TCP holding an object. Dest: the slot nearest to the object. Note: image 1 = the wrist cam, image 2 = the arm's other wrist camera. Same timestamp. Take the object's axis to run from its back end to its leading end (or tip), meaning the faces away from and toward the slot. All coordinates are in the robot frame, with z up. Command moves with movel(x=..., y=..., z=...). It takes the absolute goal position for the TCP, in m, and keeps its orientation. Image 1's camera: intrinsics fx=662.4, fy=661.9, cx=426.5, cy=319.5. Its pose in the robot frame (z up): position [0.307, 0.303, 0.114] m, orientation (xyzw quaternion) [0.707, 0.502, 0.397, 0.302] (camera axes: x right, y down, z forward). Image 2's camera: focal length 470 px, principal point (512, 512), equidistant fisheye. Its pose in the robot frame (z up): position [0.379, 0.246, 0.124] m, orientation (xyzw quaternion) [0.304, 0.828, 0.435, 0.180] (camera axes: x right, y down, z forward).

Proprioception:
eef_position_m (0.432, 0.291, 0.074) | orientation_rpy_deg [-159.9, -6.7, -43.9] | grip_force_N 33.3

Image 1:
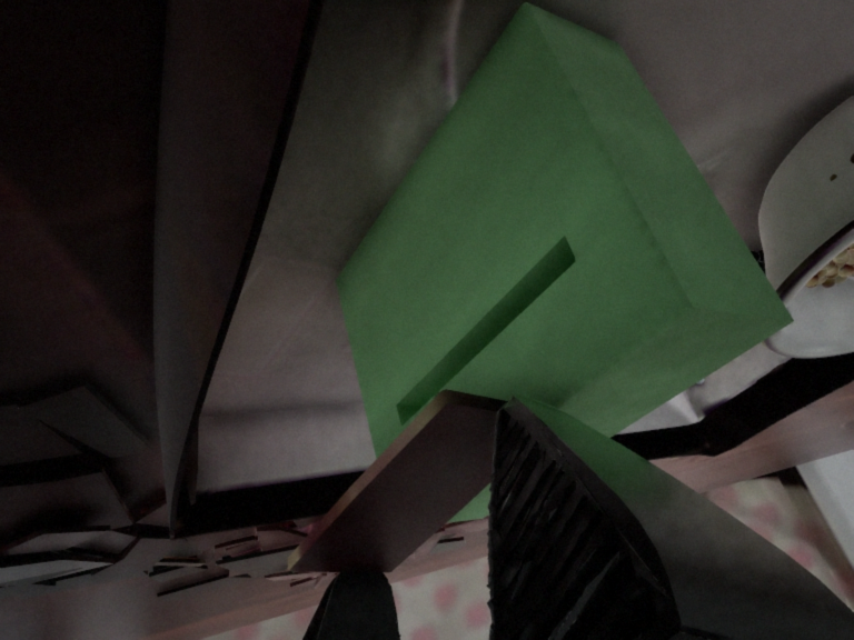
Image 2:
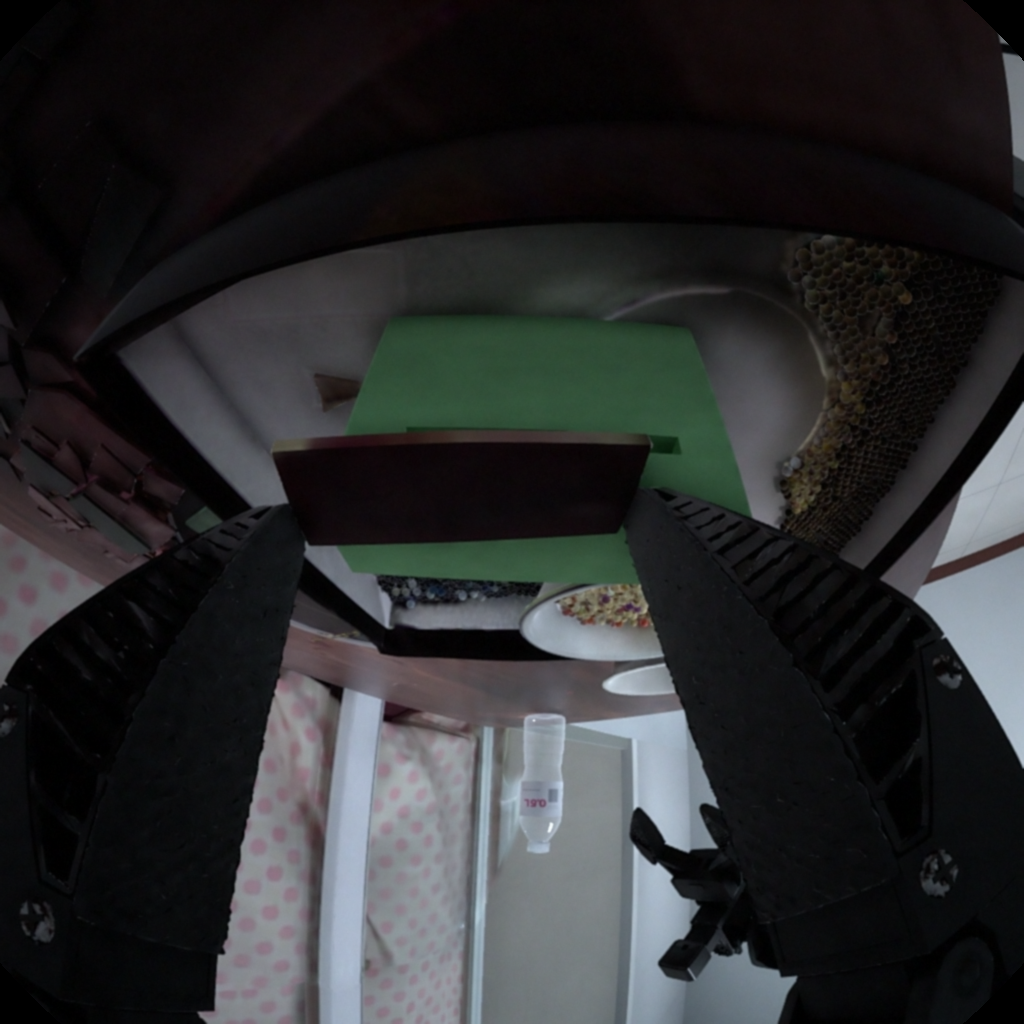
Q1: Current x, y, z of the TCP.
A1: (0.432, 0.291, 0.074)

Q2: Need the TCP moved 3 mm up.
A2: movel(x=0.432, y=0.291, z=0.077)

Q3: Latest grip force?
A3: 33.3 N

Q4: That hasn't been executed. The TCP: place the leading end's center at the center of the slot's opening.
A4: movel(x=0.422, y=0.302, z=0.047)
